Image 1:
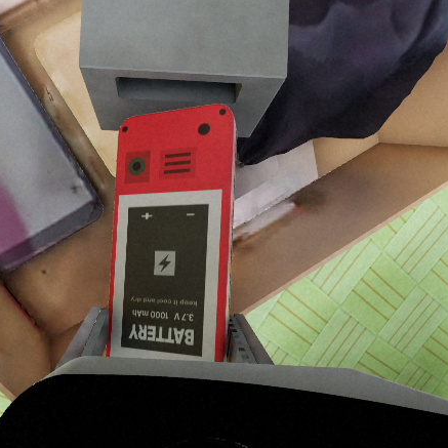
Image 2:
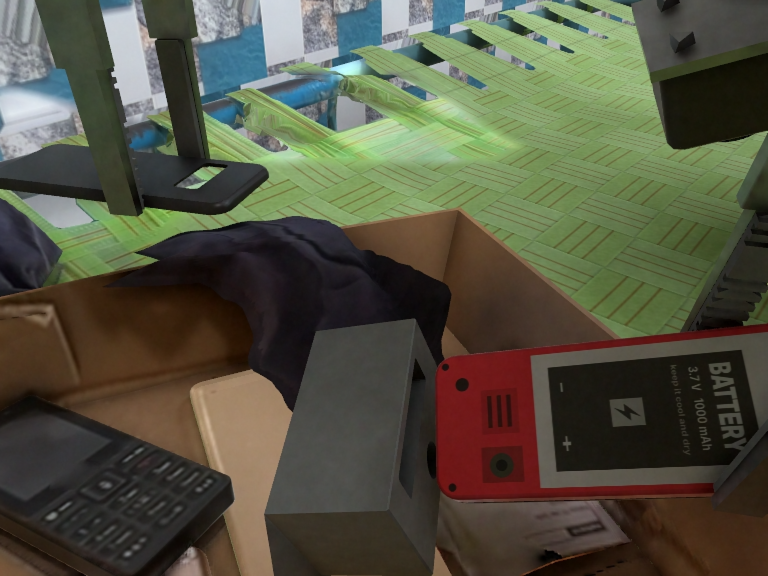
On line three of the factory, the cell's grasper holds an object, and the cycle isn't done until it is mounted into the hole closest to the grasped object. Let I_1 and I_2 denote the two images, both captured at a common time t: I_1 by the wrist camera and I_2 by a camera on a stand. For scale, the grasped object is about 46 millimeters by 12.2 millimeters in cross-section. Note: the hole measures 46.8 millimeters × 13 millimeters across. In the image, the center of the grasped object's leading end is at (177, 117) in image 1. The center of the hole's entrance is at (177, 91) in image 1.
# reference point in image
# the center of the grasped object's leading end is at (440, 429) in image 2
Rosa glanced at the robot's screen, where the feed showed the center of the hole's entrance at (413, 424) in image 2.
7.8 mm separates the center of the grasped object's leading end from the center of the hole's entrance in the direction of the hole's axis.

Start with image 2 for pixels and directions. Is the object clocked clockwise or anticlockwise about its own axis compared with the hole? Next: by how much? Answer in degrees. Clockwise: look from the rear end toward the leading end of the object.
Anticlockwise, 21°
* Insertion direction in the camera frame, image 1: [0.04, -1.00, 0.03]
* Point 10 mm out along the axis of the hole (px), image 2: (442, 422)

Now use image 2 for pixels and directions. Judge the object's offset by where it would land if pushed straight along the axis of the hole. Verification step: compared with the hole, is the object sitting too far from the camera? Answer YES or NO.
YES

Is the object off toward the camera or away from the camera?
away from the camera
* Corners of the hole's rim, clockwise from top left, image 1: (114, 76), (243, 83), (234, 104), (118, 98)

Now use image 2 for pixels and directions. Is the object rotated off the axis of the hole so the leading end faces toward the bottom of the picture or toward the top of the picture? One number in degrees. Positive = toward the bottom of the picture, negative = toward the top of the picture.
0

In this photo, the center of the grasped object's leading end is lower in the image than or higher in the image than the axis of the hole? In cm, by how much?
Lower, 0.21 cm

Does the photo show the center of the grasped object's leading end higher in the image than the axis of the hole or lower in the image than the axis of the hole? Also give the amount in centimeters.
Lower, 0.21 cm
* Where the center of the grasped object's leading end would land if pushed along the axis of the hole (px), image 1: (177, 97)
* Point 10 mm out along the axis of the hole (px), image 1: (176, 116)
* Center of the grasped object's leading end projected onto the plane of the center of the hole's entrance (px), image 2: (417, 430)
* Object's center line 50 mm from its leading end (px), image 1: (170, 242)
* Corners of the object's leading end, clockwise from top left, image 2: (433, 364), (444, 375), (446, 495), (435, 490)

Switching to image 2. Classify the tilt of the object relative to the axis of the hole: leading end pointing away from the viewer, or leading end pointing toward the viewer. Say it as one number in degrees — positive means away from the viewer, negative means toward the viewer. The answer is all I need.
1

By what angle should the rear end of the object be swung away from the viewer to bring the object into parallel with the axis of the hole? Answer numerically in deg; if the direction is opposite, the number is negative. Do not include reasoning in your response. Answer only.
1

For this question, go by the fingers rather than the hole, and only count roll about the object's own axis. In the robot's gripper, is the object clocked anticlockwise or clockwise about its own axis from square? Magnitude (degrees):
Anticlockwise, 20°
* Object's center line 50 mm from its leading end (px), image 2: (598, 418)

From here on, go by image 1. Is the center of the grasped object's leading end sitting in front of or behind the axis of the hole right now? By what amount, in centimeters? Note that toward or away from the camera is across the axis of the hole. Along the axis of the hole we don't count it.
Behind, 0.42 cm

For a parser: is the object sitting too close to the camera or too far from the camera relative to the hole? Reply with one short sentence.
It is too far from the camera.
